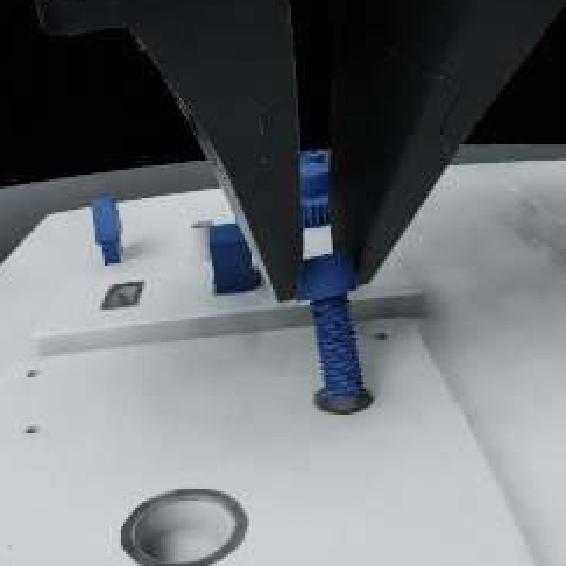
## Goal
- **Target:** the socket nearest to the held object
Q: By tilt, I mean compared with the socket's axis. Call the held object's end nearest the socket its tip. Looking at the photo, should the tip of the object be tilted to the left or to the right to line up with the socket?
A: To the left.
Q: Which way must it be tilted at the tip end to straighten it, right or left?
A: left
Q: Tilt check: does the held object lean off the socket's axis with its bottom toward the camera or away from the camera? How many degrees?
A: Toward, 17°
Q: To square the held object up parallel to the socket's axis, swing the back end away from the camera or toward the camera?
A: Toward
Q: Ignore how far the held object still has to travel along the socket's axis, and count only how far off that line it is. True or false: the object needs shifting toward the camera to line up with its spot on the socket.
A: False
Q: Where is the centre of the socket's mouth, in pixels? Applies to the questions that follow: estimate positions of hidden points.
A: (342, 398)
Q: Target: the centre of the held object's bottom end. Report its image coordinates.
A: (344, 394)
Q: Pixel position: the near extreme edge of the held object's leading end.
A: (344, 398)
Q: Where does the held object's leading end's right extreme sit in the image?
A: (364, 390)
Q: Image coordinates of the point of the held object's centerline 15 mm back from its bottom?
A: (331, 321)
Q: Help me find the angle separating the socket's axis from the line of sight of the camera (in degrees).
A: 60°
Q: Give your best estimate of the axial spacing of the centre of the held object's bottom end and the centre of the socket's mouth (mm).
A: 4 mm
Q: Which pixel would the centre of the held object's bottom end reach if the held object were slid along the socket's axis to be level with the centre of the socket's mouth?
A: (345, 410)
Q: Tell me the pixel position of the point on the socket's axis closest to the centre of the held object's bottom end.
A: (342, 383)
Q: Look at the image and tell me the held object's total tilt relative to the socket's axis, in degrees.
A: 18°
